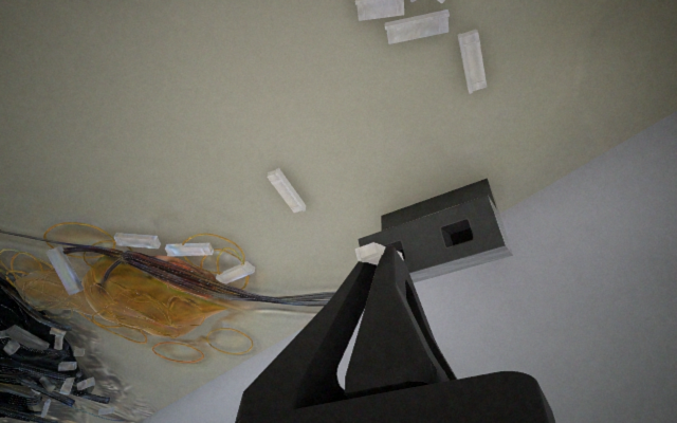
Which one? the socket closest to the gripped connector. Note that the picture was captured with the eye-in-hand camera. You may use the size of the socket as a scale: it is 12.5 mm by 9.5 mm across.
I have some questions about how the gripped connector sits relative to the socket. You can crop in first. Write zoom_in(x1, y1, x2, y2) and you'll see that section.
zoom_in(340, 210, 470, 340)
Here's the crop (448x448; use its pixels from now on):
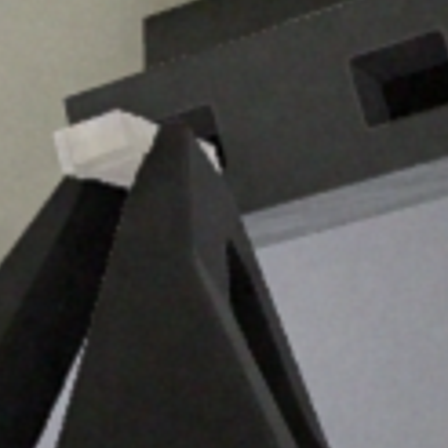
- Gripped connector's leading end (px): (190, 173)
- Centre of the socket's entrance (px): (177, 149)
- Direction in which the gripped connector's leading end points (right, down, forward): [0.46, 0.21, 0.87]
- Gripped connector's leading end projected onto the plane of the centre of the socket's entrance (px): (233, 187)
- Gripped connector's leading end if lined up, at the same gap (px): (131, 132)
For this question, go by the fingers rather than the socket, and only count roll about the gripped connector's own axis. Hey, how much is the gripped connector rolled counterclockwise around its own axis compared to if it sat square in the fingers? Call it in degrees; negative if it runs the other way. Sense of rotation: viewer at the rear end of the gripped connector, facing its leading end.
1
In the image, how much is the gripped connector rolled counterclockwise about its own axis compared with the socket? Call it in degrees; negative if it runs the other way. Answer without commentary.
1
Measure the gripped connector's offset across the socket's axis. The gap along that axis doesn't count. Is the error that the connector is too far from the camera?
No
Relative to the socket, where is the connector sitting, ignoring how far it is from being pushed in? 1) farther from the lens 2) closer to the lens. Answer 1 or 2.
2
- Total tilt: 0 deg
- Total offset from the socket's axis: 9.5 mm
